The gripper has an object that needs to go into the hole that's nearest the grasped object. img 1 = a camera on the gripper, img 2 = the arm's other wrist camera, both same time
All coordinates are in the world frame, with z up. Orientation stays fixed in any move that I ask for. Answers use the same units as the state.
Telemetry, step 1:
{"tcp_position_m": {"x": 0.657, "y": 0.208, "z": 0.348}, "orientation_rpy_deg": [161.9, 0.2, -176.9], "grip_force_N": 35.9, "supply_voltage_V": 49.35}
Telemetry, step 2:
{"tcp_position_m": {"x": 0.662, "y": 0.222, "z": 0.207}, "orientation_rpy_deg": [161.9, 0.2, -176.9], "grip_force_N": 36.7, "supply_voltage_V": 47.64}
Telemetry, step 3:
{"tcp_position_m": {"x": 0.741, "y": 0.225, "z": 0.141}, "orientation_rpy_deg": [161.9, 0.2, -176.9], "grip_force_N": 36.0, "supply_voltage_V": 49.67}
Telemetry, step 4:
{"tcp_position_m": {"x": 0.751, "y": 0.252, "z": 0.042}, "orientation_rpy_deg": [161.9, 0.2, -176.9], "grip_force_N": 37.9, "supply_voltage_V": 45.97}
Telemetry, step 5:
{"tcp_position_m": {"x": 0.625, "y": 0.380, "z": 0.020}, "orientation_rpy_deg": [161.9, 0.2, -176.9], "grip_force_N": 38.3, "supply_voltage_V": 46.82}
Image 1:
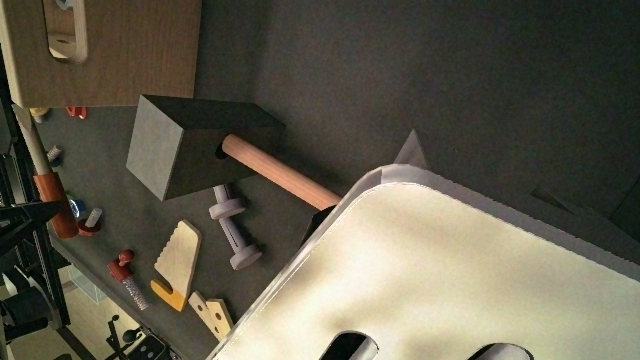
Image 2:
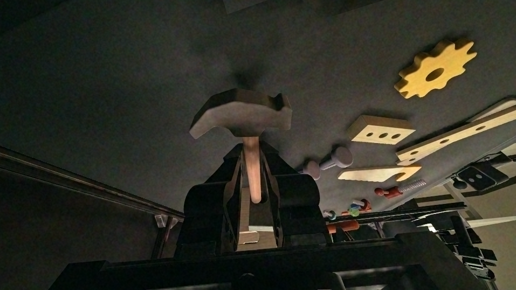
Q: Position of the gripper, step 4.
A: {"x": 0.751, "y": 0.252, "z": 0.042}
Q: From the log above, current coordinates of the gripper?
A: {"x": 0.625, "y": 0.380, "z": 0.020}
